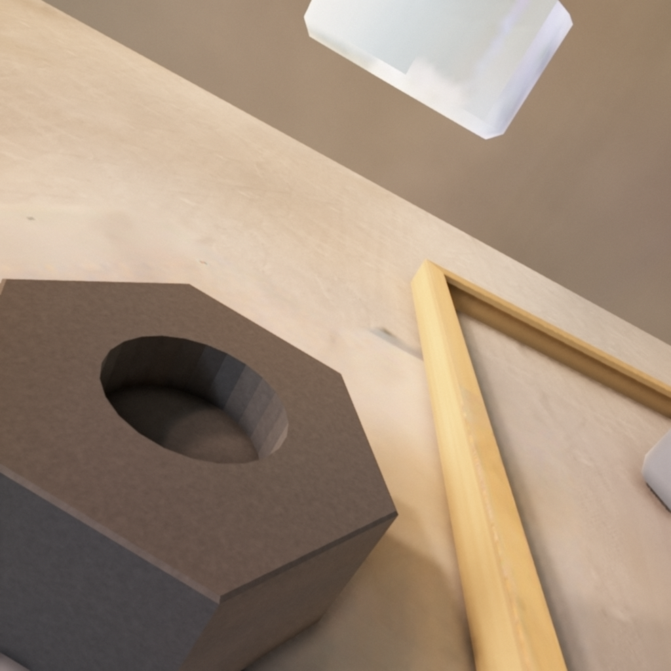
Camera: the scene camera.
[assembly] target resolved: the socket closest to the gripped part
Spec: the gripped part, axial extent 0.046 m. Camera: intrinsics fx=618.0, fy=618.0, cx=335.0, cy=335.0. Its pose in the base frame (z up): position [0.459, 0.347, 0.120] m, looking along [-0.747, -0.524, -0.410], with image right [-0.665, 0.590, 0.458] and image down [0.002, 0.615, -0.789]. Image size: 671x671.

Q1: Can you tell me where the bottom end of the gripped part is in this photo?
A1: (399, 88)
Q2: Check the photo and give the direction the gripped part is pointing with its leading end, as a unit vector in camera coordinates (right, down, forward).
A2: [-0.47, 0.80, 0.37]
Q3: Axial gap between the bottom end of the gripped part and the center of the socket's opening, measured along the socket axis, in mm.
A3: 75.0 mm
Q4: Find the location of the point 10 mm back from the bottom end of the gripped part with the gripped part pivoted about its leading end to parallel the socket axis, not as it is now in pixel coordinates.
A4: (430, 29)
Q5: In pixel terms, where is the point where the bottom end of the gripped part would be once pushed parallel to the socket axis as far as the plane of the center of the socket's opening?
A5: (227, 416)
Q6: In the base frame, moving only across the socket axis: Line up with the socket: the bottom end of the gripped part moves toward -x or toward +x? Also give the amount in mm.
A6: 2.7 mm +x
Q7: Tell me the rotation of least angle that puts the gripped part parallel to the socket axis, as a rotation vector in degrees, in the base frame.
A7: [-1, 2, 0]
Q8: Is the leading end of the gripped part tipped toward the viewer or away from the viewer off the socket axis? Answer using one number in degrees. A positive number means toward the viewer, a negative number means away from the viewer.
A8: +2
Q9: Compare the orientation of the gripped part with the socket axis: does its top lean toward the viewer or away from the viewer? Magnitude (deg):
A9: 2 deg away
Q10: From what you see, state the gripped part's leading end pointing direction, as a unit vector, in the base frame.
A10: [0.03, 0.02, -1.00]
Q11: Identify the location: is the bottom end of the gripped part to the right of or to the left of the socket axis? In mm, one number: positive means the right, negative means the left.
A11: +7.5
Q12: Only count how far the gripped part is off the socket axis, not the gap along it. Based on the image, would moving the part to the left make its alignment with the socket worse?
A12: No
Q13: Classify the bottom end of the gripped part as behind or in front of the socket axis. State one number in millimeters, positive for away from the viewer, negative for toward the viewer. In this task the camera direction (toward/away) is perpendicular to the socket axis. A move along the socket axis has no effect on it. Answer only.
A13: -3.3
